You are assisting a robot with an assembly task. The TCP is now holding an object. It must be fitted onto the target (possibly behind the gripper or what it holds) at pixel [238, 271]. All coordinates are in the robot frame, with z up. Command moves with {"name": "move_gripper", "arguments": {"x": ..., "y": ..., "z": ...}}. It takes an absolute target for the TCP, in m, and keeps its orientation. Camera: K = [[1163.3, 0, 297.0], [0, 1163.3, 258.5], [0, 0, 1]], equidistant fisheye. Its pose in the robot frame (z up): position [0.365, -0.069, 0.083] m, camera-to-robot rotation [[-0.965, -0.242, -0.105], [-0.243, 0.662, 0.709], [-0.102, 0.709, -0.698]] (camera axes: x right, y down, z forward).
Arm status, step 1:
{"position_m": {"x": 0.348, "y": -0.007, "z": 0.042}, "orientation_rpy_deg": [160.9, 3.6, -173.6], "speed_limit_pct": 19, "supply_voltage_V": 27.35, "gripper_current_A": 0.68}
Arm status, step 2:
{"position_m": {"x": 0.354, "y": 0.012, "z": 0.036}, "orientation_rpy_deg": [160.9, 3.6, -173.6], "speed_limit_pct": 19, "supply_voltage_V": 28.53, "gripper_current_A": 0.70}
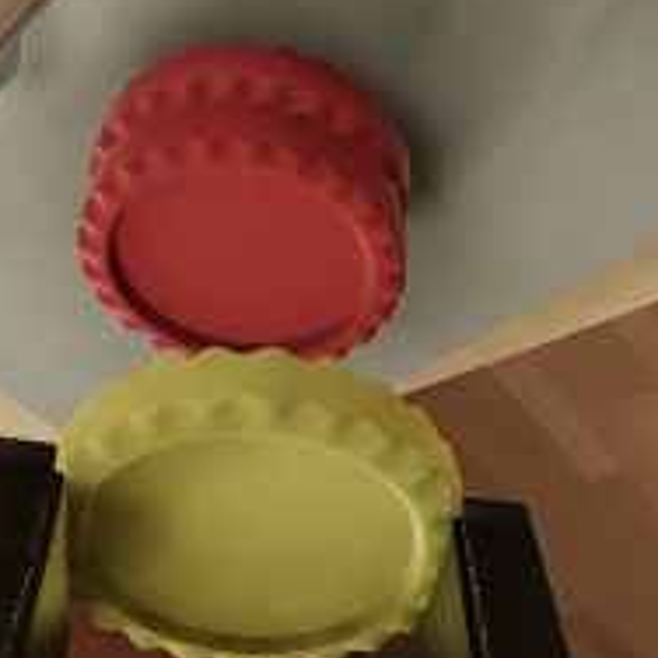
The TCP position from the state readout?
{"x": 0.354, "y": 0.012, "z": 0.036}
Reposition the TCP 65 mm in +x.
{"name": "move_gripper", "arguments": {"x": 0.419, "y": 0.012, "z": 0.036}}
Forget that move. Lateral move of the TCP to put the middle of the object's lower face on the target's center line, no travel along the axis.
{"name": "move_gripper", "arguments": {"x": 0.358, "y": 0.017, "z": 0.036}}
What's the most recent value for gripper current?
0.70 A
